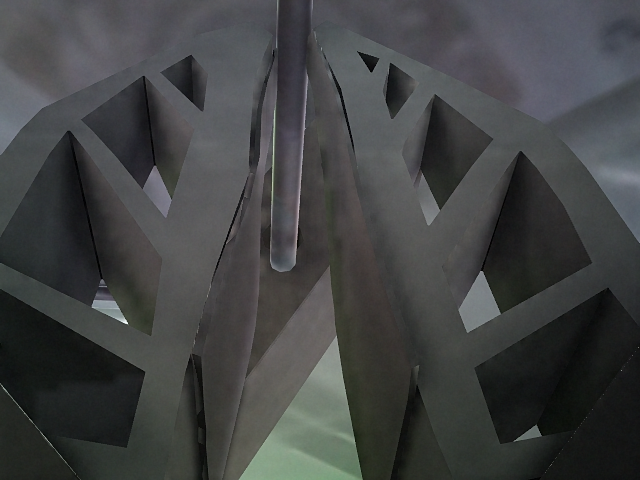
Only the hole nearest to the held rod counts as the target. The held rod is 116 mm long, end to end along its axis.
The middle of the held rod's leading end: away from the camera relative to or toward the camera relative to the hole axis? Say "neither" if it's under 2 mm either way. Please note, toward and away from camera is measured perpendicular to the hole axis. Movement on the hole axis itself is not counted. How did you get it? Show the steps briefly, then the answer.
Leading end at (282, 262), hole at (282, 237)
Gap along the axis ≈ 1.3 mm
Pushed straight in, it lands at (282, 266)
Its miss has a component of 29.1 px toward the camera
Scale that way ≈ 4.27 px/mm
Offset = 29.1 / 4.27 = 6.8 mm
Final answer: toward
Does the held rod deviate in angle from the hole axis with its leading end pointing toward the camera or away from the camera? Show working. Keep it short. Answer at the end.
If it were straight, the held rod would be seen about 35° from end-on
It's seen about 42° from end-on
Its back end leans 42 - 35 = 7° away from the camera, so its leading end points toward the camera
Final answer: toward
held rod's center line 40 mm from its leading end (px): (291, 79)
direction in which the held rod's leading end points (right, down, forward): [-0.07, 0.69, 0.72]
